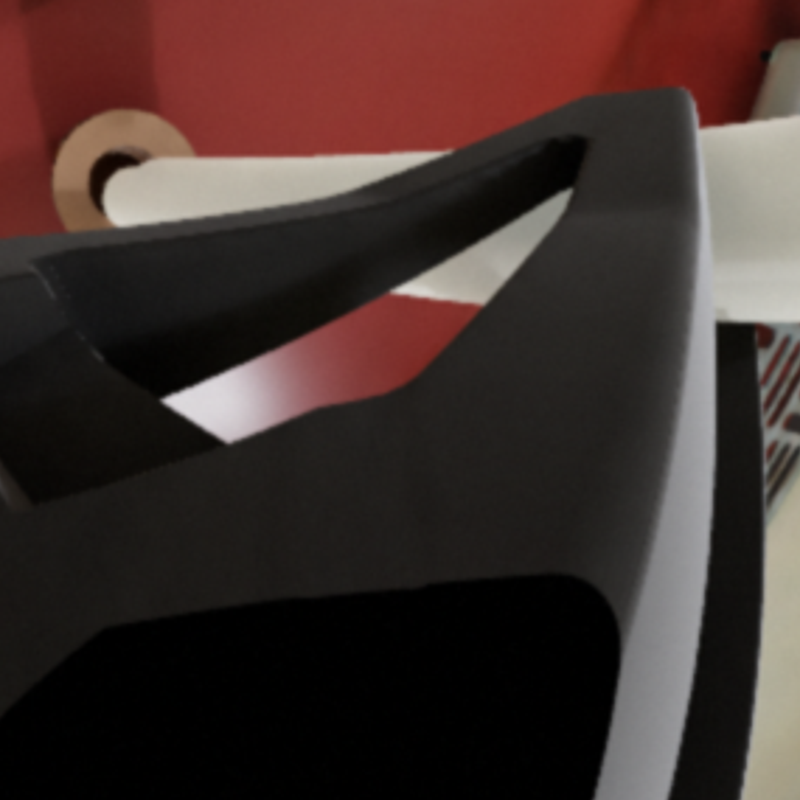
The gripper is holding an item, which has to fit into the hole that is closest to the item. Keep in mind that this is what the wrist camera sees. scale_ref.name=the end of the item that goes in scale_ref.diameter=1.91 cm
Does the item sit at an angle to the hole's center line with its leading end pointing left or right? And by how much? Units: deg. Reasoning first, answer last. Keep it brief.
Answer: Leading end at (131, 198)
50 mm back along its center line: (257, 212)
If it were straight, that would be at (162, 200)
The difference has a component of 98.6 px right
At about 5.76 px/mm, that's 98.6 / 5.76 = 17.1 mm
Its rear end leans asin(17.1 / 50) = 20° that way, so its leading end points left
Answer: left, 20°
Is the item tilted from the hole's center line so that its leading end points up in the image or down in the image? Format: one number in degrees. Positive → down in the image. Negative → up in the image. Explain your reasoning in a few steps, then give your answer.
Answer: Leading end at (131, 198)
50 mm back along its center line: (257, 212)
If it were straight, that would be at (162, 200)
The difference has a component of 10.0 px down in the image
At about 5.81 px/mm, that's 10.0 / 5.81 = 1.7 mm
Its rear end leans asin(1.7 / 50) = 2° that way, so its leading end points up in the image
Answer: -2
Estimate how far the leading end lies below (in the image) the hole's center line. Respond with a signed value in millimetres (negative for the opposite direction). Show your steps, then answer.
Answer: Leading end at (131, 198), hole at (127, 184)
Gap along the axis ≈ 18.3 mm
Pushed straight in, it lands at (124, 198)
Its miss has a component of 14.0 px down in the image
Scale that way ≈ 3.85 px/mm
Offset = 14.0 / 3.85 = 3.6 mm
Answer: 3.6
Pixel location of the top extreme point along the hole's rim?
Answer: (128, 145)
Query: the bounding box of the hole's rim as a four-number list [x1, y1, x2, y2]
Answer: [88, 145, 166, 223]
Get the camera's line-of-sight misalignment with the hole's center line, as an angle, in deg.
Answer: 6°
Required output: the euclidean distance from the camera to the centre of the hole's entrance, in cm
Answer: 19.0 cm
